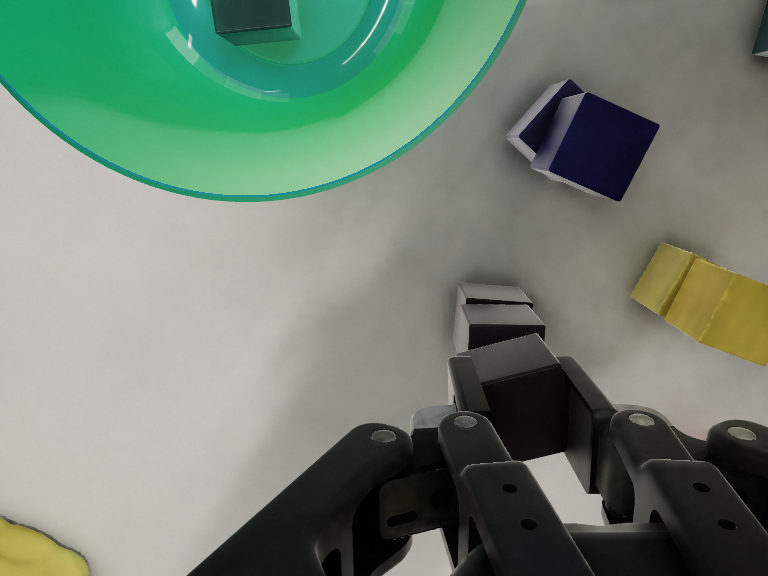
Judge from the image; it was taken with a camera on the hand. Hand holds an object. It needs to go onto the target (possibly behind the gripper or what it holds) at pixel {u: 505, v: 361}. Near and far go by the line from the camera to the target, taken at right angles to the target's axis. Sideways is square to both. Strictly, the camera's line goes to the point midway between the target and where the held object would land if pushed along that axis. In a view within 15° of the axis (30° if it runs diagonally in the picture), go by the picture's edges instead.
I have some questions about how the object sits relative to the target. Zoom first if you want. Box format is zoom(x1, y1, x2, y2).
zoom(430, 300, 590, 460)
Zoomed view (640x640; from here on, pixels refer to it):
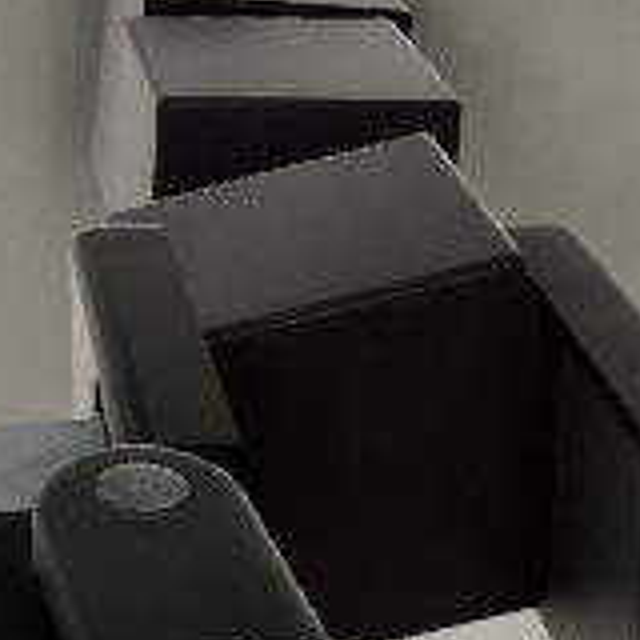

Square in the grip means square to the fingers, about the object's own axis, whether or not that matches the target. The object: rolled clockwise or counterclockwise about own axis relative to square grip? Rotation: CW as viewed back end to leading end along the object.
Counterclockwise

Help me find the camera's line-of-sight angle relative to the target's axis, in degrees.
24.5

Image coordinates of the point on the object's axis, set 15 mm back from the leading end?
(342, 405)

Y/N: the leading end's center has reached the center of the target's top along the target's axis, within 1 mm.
No

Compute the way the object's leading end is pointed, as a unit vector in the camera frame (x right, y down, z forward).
[0.01, -0.24, 0.97]

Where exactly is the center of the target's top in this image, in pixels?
(303, 244)

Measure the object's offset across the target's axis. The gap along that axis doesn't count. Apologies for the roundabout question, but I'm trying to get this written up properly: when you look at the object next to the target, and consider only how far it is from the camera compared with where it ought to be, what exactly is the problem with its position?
It's too close to the camera

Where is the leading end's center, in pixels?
(300, 320)

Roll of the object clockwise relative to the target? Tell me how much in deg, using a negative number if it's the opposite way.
-16.0

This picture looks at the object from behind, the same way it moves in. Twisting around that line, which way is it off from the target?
Counterclockwise.

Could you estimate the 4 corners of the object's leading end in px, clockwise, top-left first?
(100, 210), (429, 127), (496, 427), (178, 504)

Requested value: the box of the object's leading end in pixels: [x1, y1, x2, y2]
[100, 127, 496, 504]

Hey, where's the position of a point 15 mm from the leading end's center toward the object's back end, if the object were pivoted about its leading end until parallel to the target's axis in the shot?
(342, 406)

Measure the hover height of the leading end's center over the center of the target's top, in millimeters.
16.9

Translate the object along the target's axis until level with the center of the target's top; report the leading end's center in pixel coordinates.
(261, 238)

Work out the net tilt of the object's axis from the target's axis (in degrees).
0.3
